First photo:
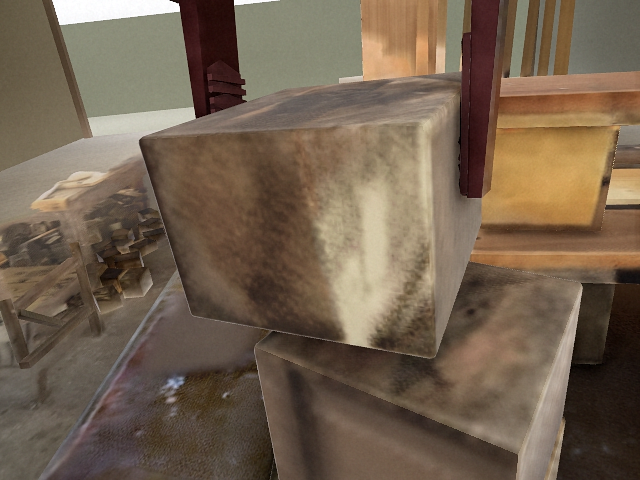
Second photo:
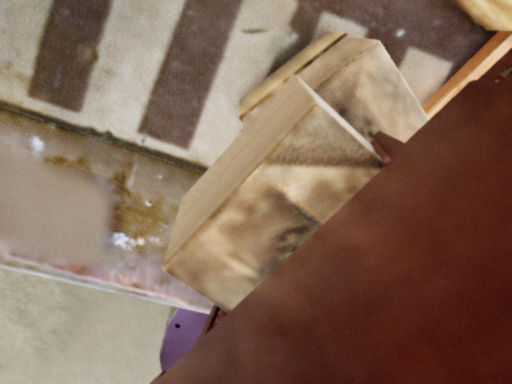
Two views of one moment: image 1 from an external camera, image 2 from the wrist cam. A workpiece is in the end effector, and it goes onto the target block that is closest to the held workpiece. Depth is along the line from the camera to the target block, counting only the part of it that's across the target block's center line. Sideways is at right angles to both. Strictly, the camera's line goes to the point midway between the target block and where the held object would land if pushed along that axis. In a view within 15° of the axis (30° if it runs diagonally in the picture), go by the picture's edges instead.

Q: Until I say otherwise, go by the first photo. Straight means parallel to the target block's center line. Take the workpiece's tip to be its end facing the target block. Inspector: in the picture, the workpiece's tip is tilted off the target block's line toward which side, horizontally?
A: Right

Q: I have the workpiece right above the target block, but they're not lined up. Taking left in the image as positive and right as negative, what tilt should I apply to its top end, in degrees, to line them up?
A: -2°

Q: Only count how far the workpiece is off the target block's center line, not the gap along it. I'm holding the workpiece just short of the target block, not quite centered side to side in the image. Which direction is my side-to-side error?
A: Leftward.

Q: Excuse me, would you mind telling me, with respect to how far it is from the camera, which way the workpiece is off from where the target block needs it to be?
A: Too far from the camera

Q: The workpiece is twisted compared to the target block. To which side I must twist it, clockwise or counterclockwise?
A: Clockwise
